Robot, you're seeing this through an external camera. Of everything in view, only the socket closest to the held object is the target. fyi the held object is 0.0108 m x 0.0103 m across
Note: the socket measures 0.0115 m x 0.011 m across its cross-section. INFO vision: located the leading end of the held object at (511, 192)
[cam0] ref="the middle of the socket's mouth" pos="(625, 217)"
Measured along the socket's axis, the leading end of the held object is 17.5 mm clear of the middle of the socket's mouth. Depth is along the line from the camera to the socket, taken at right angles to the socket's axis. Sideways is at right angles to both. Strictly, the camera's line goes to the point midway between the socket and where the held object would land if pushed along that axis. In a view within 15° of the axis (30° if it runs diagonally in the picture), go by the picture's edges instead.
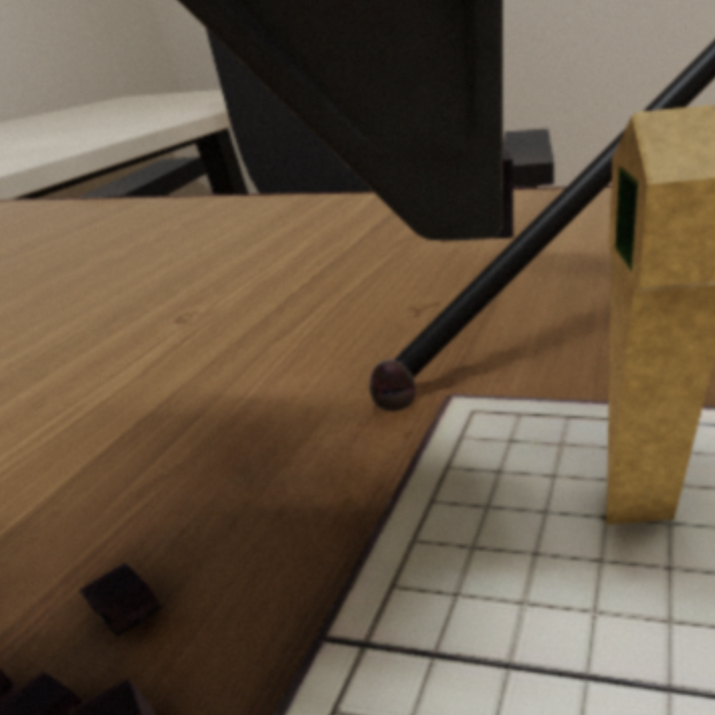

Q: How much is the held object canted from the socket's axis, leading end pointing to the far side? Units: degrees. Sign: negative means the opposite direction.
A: 0
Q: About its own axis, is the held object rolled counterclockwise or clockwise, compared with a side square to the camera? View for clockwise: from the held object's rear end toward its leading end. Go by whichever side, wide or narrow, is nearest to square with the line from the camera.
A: clockwise
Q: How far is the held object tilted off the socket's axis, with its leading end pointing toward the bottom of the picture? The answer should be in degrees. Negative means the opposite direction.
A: 2
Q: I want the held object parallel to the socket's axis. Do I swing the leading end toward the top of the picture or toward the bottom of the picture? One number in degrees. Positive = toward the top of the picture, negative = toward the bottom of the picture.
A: 2
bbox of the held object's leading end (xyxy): [508, 147, 514, 238]
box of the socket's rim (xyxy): [615, 170, 636, 266]
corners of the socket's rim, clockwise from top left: (619, 170), (636, 185), (631, 266), (615, 244)
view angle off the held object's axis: 87°
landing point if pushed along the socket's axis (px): (625, 181)
